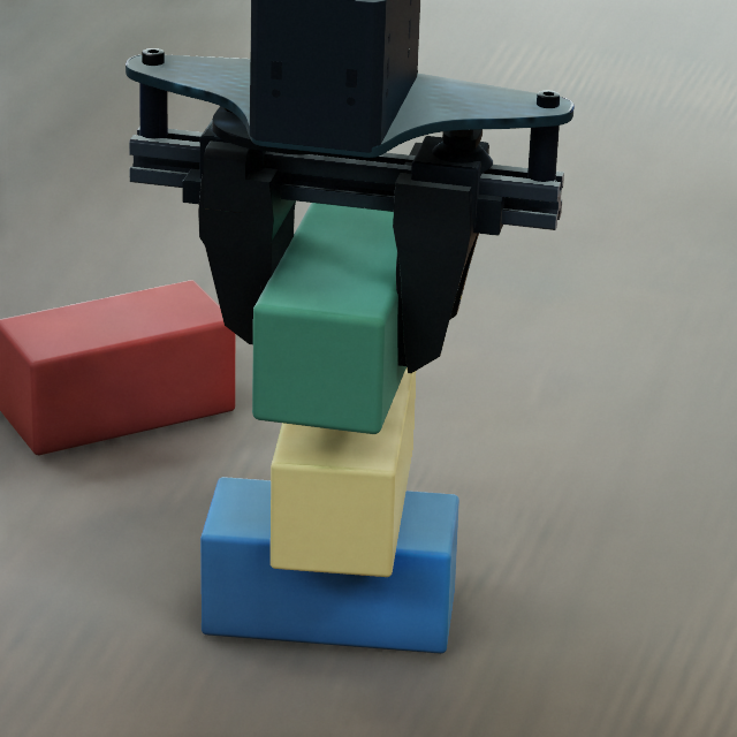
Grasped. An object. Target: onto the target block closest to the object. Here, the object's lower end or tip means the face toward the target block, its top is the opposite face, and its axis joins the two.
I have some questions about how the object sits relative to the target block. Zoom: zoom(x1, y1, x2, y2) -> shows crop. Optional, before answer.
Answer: zoom(140, 190, 500, 550)
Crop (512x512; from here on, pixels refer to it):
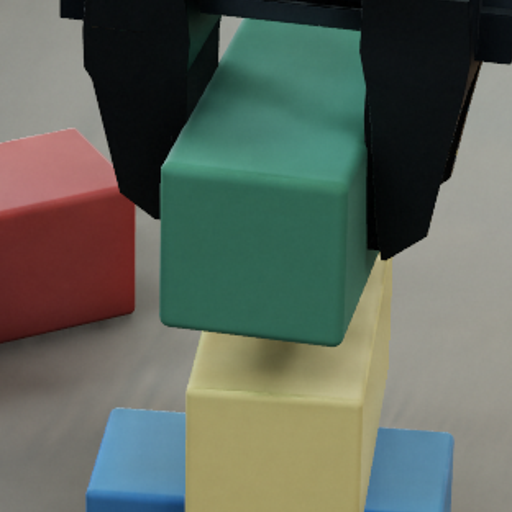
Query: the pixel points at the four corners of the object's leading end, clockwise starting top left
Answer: (240, 164), (409, 184), (340, 352), (157, 329)
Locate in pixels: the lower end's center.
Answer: (288, 254)
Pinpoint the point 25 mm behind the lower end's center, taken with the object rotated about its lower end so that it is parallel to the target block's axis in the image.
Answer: (291, 120)
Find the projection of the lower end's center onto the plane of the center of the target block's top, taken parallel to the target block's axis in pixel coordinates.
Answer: (286, 320)
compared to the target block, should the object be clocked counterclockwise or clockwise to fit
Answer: counterclockwise
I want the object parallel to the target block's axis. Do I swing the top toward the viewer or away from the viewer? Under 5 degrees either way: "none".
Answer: none
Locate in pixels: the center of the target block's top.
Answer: (294, 304)
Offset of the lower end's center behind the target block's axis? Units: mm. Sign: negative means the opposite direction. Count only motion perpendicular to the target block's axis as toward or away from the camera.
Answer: -5.5
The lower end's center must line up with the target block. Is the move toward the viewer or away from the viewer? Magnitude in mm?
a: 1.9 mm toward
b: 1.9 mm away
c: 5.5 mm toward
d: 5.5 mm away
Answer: d
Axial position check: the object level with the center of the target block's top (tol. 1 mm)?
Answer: no
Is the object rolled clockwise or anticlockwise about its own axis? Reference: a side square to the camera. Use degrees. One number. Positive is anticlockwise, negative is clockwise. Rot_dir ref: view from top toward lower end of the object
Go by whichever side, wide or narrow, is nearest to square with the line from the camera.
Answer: -11
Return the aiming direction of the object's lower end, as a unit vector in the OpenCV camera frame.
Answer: [-0.03, 0.88, 0.47]
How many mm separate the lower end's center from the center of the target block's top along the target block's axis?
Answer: 12.7 mm
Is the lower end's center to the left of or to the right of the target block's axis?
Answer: left
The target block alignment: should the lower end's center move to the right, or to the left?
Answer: right
